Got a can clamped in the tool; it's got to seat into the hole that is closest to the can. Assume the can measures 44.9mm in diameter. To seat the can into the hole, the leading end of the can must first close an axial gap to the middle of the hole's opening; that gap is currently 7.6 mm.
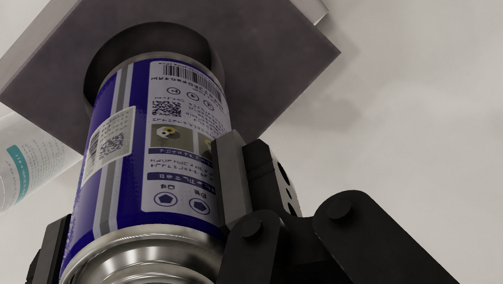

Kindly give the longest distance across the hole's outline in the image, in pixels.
143 px
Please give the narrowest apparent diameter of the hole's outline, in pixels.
128 px
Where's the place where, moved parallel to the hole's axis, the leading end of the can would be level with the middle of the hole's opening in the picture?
x=157, y=100
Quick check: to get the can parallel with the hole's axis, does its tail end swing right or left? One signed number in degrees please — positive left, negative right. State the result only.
-12
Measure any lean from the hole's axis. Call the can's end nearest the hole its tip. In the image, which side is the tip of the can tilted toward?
Right
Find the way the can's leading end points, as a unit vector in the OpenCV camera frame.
[-0.06, -0.51, 0.86]
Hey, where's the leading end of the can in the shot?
x=161, y=110
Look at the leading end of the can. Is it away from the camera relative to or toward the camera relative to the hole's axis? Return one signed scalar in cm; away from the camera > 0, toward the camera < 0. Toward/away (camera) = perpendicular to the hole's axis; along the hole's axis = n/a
0.41
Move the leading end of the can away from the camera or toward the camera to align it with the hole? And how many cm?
toward, 0.41 cm
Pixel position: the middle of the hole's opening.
x=155, y=90
